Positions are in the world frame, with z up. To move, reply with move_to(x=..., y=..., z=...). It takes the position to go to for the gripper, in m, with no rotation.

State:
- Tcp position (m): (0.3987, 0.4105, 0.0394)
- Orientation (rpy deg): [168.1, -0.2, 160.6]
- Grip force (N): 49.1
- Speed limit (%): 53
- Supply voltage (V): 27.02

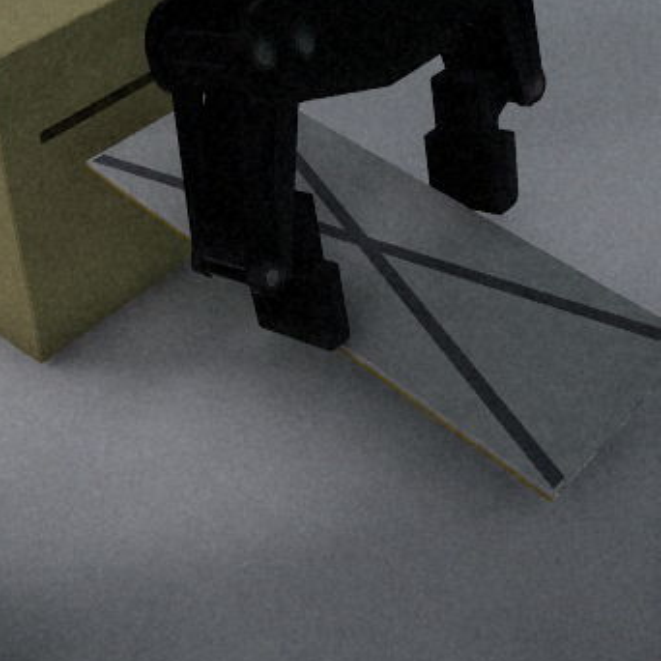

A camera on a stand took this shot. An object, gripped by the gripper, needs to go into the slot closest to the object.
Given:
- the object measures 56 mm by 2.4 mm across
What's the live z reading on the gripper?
0.0394
